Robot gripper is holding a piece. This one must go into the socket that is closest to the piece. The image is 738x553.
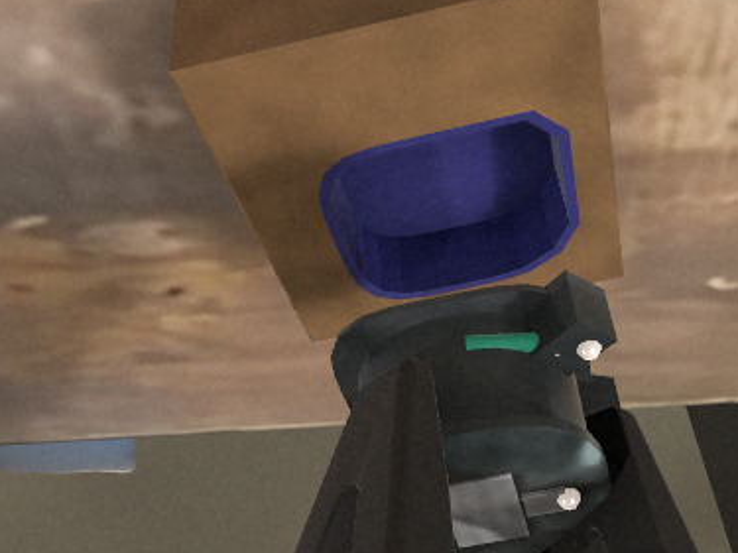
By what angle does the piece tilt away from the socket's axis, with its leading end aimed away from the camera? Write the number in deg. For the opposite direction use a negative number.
2
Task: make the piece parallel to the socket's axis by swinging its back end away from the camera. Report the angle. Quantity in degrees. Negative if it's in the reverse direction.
2
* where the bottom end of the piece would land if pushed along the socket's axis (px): (447, 184)
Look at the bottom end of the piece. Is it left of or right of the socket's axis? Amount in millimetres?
left, 0.4 mm
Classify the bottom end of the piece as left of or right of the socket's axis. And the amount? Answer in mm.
left, 0.4 mm
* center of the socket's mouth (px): (454, 216)
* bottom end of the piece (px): (477, 371)
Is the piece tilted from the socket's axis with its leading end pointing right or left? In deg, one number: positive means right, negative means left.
1
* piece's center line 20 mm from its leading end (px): (495, 500)
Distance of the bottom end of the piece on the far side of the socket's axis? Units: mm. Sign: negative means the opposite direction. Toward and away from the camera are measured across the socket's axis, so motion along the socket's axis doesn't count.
-8.1
